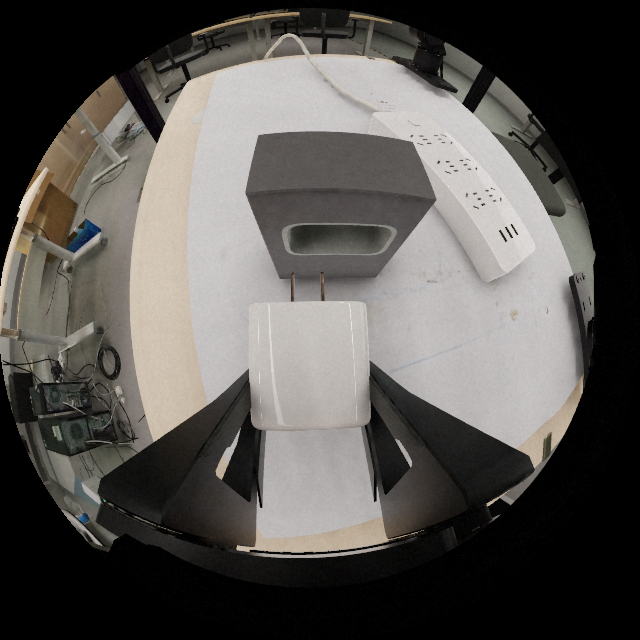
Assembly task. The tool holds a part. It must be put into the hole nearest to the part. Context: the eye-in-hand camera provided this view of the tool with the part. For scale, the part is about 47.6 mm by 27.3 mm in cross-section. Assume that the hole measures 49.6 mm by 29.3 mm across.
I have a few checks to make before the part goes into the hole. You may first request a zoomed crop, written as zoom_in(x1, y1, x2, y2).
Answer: zoom_in(120, 130, 490, 500)
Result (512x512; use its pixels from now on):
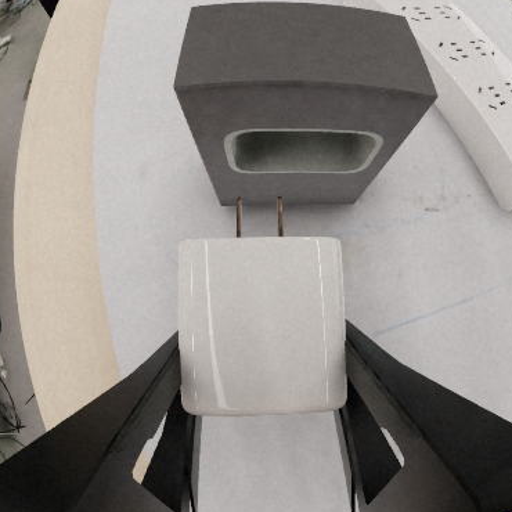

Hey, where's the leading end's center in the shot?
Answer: [259, 197]

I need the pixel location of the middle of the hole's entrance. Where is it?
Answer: [302, 153]

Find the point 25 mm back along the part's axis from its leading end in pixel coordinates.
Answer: [260, 273]

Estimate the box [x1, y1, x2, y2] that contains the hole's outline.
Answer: [231, 131, 375, 171]

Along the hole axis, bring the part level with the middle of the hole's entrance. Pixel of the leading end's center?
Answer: [258, 150]

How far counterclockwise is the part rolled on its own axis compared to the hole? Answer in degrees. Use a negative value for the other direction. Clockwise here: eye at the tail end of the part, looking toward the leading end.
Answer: -2

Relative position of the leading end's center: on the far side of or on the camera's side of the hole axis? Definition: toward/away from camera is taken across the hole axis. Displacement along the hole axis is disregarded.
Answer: camera's side

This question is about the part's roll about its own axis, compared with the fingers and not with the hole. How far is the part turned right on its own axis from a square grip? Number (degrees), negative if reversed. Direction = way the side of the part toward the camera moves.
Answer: 1

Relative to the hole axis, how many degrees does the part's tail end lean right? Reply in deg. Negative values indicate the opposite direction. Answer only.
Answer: 0

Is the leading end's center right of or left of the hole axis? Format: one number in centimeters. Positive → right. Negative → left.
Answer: -1.5

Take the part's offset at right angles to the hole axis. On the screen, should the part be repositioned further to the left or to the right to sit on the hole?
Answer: It should be repositioned further to the right.

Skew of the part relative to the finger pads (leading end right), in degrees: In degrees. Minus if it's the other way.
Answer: 2

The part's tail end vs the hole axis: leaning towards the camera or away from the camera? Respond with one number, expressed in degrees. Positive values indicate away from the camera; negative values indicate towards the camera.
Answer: -1

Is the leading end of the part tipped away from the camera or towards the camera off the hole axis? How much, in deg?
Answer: 1° away

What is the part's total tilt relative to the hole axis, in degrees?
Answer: 1
